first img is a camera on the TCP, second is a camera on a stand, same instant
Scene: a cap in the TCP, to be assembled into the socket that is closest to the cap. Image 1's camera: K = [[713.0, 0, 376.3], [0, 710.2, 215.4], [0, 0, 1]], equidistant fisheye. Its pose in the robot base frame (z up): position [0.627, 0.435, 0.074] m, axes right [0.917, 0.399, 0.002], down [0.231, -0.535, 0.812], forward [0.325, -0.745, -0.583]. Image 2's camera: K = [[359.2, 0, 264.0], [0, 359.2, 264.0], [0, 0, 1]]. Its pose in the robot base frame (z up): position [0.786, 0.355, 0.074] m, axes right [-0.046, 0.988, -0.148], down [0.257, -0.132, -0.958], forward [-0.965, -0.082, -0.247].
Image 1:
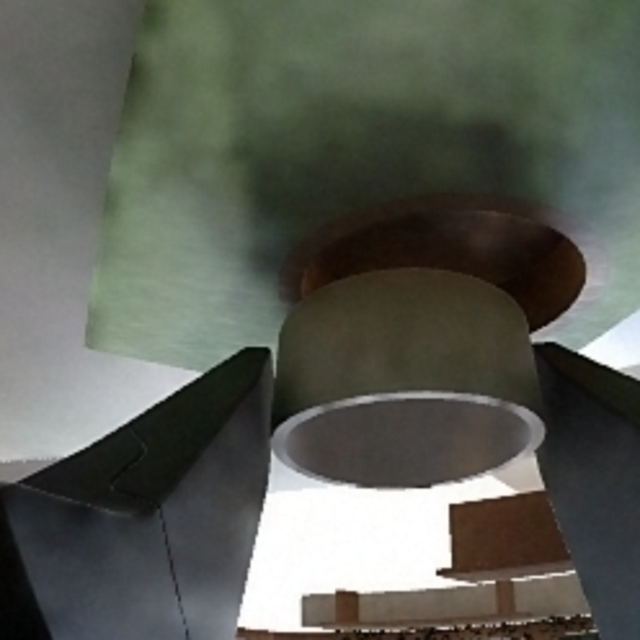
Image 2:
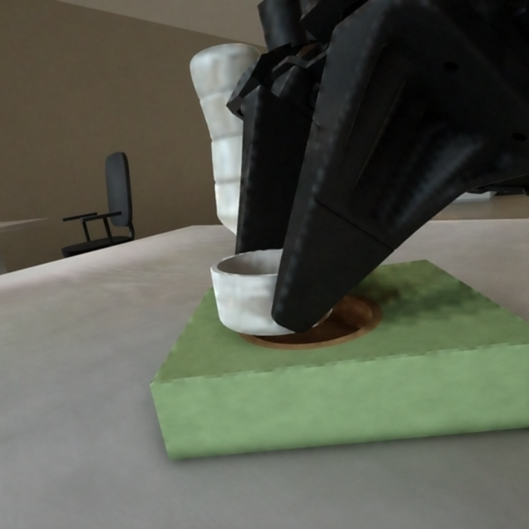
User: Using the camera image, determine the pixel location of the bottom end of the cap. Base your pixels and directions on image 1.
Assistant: [403, 331]

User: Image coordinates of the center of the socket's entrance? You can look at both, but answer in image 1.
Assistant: [445, 295]

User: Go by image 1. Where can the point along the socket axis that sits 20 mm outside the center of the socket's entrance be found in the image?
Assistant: [452, 428]

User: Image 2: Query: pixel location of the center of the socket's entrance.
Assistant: [307, 315]

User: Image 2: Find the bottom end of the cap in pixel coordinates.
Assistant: [275, 314]

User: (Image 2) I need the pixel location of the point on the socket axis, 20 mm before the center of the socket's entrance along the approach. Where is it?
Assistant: [300, 259]

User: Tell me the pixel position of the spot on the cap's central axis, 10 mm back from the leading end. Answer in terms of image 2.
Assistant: [273, 287]

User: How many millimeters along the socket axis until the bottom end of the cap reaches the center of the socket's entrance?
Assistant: 1.1 mm

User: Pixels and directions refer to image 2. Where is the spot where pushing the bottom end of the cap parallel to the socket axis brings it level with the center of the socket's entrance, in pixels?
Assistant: [276, 317]

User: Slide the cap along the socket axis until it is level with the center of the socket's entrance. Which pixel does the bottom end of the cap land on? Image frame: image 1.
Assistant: [403, 325]

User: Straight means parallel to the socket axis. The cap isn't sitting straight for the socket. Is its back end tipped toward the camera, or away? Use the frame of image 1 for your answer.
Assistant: Toward

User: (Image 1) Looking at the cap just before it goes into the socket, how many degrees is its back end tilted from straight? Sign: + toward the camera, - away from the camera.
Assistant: +3°

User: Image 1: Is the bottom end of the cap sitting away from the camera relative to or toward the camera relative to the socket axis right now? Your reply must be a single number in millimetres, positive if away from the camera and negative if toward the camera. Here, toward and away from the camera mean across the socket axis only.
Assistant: 8.8

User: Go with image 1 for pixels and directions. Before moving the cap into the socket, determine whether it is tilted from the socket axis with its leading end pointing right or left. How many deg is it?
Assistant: 1° left

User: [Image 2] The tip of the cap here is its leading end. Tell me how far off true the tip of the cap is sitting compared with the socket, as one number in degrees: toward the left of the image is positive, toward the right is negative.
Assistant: 3°
